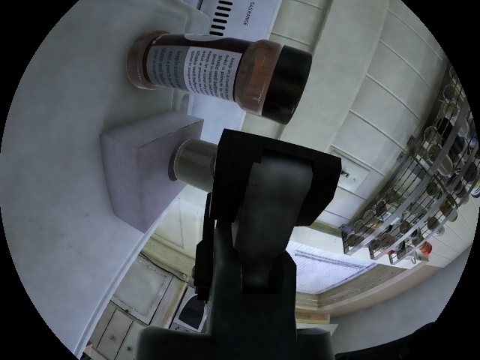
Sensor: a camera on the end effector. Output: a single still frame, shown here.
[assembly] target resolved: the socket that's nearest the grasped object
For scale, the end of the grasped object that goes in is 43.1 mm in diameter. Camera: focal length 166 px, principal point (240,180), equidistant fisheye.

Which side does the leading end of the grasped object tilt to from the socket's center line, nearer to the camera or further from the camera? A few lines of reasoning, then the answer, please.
If it were straight, the grasped object would be seen about 68° from end-on
It's seen about 60° from end-on
Its tail end leans 68 - 60 = 8° nearer to the camera, so its leading end points further from the camera
Answer: Further
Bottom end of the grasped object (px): (185,159)
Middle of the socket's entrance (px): (180,159)
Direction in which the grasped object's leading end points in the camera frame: [-0.93, -0.33, 0.17]
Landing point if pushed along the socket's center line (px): (182,157)
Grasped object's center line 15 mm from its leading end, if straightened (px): (199,164)
